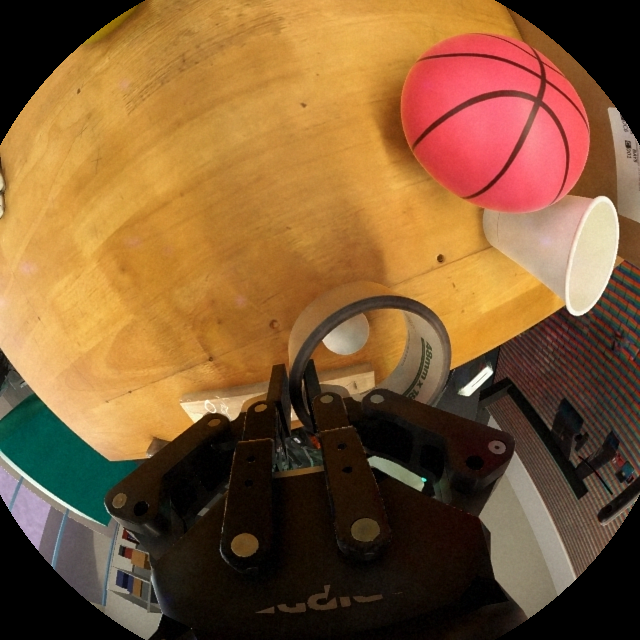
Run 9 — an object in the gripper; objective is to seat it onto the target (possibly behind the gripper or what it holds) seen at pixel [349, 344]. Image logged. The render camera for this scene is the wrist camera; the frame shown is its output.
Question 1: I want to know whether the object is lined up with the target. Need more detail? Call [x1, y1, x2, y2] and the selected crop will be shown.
[240, 250, 470, 480]
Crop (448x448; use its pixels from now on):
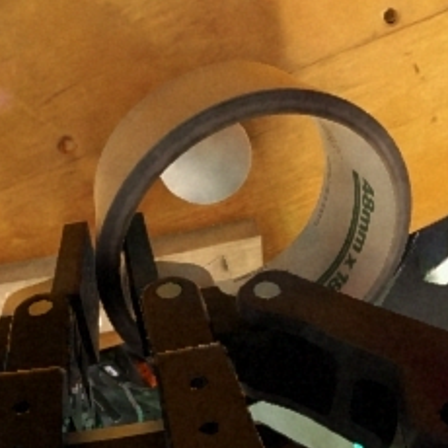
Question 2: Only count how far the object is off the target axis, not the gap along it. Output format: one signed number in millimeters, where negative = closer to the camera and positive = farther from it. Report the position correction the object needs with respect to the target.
6.6
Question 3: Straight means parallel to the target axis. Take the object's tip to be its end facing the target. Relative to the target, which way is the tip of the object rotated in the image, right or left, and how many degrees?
Left, 7 degrees
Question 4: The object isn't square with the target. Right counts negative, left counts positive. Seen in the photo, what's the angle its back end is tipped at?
-7°
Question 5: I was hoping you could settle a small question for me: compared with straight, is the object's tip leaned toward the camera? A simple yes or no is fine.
No
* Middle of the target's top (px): [213, 183]
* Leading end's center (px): [225, 189]
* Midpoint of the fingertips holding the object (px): [108, 251]
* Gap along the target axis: 13.9 mm
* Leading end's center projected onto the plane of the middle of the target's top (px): [217, 167]
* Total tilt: 14 degrees
